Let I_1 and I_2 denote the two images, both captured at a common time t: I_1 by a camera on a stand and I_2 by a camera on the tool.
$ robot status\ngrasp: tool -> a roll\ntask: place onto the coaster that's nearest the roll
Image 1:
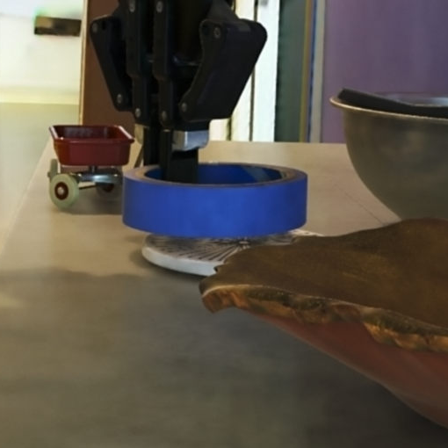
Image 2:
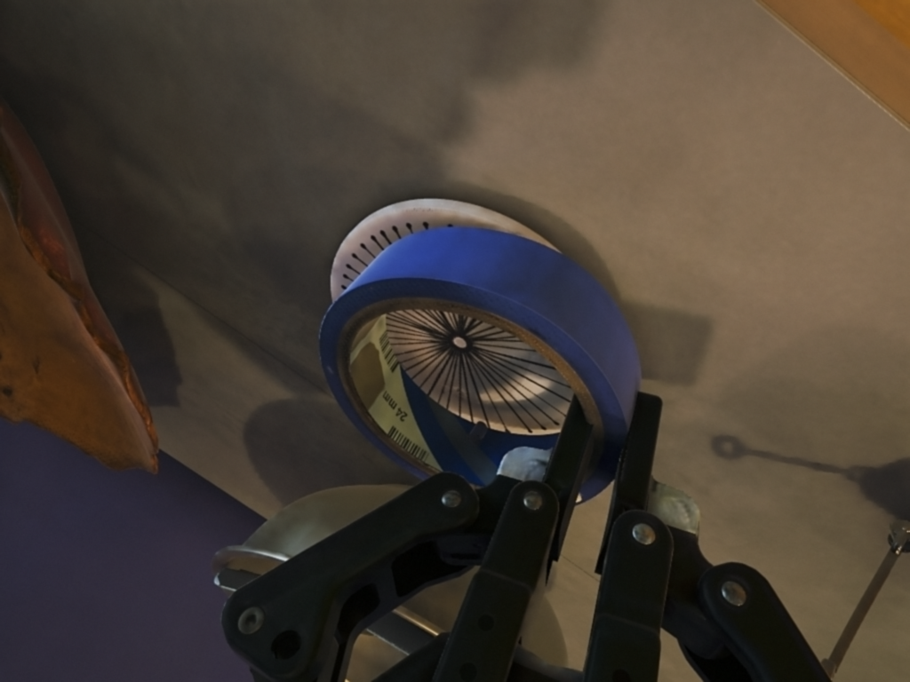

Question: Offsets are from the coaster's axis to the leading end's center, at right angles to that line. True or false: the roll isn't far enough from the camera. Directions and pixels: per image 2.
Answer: True

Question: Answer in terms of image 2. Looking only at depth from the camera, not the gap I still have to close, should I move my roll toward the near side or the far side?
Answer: Toward the far side.

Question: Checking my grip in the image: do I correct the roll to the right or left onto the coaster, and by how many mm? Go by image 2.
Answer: Left, 11.4 mm

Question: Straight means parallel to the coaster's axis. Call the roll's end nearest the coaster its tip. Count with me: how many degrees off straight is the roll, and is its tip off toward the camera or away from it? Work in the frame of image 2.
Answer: 1.7 degrees, away from the camera.

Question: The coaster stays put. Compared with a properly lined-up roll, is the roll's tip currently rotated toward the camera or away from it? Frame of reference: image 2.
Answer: The tip is rotated 1.7° away from the camera.
